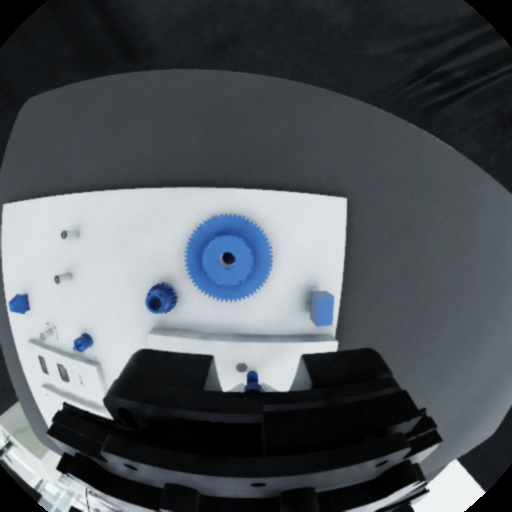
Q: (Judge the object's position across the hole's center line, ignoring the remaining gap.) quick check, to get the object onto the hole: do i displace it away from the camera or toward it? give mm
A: toward the camera, 5.6 mm

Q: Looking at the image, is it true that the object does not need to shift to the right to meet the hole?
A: Yes

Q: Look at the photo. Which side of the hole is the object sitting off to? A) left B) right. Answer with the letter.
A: B

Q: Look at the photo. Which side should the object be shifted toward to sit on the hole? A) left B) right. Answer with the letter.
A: A
